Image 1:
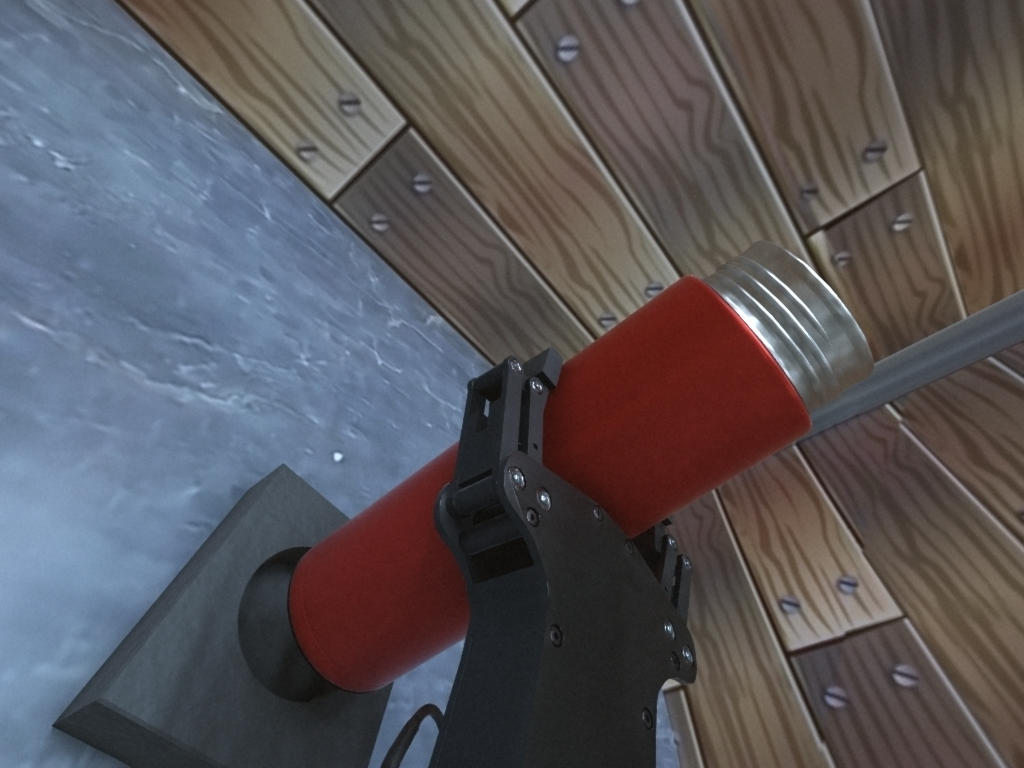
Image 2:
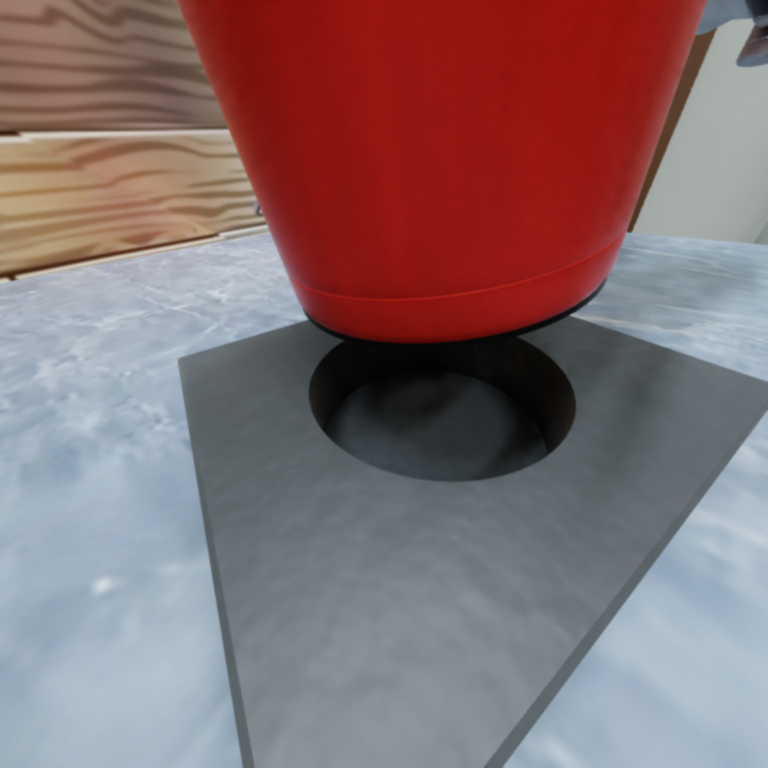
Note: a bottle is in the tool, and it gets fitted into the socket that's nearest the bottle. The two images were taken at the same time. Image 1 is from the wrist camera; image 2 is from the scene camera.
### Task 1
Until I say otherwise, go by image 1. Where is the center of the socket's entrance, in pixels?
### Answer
(310, 617)

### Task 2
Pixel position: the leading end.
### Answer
(351, 612)

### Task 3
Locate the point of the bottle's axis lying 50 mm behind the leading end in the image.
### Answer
(435, 555)

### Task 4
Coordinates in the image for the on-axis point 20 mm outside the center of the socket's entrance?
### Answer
(337, 603)

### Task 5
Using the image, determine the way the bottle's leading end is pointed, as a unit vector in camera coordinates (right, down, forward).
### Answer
[-0.78, 0.58, 0.24]

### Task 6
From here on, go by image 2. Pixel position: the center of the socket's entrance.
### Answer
(434, 373)

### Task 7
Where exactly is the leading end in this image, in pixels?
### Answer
(438, 267)

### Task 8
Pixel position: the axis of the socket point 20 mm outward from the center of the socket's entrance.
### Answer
(438, 301)

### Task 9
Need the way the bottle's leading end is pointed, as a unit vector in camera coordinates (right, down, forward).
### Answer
[0.17, 0.73, 0.66]

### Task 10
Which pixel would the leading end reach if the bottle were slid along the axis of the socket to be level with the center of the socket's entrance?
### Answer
(433, 360)

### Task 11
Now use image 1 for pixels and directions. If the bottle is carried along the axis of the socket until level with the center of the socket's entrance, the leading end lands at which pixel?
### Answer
(314, 631)

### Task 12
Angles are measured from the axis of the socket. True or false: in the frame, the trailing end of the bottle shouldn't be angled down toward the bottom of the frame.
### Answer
False

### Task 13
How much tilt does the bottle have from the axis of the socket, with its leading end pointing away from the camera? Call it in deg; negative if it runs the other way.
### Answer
-7

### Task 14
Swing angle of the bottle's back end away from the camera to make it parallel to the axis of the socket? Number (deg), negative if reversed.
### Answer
-7
